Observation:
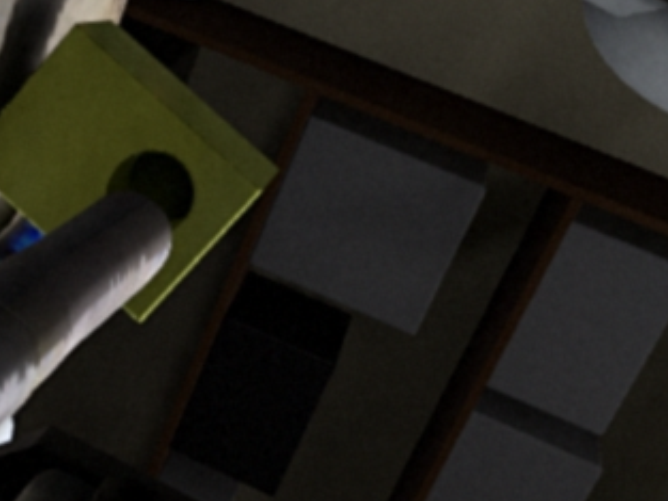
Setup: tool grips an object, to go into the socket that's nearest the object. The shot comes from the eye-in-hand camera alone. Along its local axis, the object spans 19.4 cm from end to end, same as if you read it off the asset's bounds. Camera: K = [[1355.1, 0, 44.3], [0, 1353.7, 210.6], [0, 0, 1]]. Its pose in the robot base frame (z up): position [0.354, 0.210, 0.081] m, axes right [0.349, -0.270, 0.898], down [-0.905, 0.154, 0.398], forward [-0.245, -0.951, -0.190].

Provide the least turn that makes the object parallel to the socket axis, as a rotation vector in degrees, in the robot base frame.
[0, 0, -1]
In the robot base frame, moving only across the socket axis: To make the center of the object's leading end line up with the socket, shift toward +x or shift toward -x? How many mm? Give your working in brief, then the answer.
Move to the right ≈ -4.8 mm, along [0.36, 0.00, 0.93]
Move toward the bottom of the picture ≈ -1.2 mm, along [-0.93, 0.00, 0.36]
x: -4.8 × 0.36 + -1.2 × -0.93 = -0.6 mm
=> 0.6 mm -x
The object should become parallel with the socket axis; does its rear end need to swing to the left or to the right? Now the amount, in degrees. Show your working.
Leading end at [124, 237]
50 mm back along its center line: [51, 297]
If it were straight, that would be at [54, 293]
The difference has a component of 2.8 px to the left
At about 6.33 px/mm, that's 2.8 / 6.33 = 0.4 mm
Its rear end leans asin(0.4 / 50) = 0° that way
=> 0 degrees
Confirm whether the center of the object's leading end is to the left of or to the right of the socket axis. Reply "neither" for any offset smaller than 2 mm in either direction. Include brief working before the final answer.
Leading end at [124, 237], socket at [148, 194]
Gap along the axis ≈ 47.3 mm
Pushed straight in, it lands at [170, 200]
Its miss has a component of 21.3 px to the right
Scale that way ≈ 4.46 px/mm
Offset = 21.3 / 4.46 = 4.8 mm
=> Right
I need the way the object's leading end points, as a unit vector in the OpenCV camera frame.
[0.28, -0.17, 0.95]
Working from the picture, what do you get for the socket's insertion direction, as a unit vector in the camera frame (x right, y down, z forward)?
[0.27, -0.15, 0.95]
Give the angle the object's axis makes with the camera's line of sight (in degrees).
17
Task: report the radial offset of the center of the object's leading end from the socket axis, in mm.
4.9
